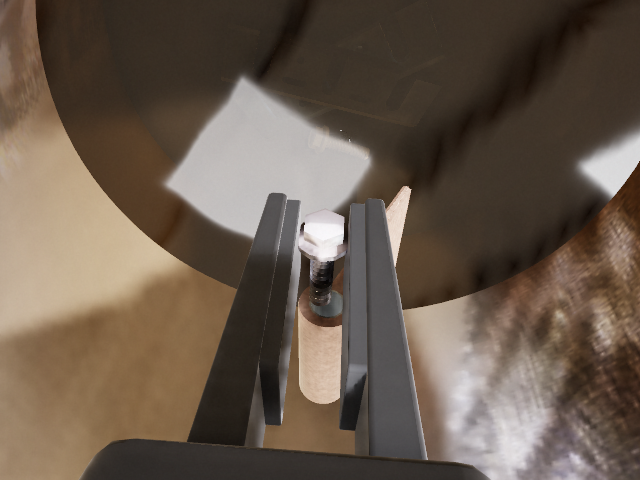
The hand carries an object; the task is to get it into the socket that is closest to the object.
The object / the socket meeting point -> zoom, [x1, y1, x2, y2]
[220, 230, 370, 380]
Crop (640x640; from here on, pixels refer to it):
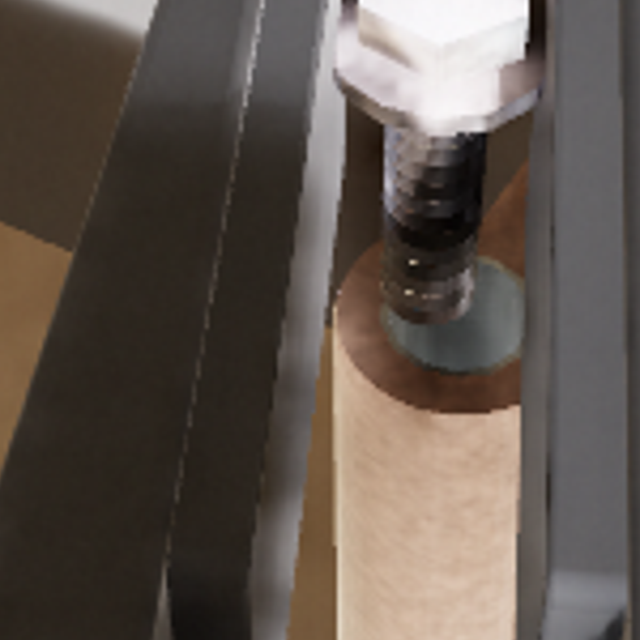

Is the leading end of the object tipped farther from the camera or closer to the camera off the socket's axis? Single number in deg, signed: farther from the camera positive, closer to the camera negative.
+3

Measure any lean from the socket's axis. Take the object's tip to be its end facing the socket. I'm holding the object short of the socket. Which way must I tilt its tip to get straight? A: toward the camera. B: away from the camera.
A

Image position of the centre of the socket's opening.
[459, 312]

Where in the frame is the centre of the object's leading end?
[427, 294]

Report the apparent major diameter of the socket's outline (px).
141

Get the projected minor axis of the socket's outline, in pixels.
111

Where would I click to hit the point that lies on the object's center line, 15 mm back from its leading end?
[436, 135]

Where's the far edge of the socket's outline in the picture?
[461, 257]

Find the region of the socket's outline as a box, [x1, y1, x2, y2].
[389, 258, 528, 370]

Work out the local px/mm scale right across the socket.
16.2

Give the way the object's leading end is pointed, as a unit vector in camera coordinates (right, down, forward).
[-0.03, 0.68, 0.73]

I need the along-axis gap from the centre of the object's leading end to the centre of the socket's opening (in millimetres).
2.3

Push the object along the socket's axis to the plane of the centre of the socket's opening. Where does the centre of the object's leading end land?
[426, 317]

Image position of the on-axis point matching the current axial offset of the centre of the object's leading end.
[460, 289]

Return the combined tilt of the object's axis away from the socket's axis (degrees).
3
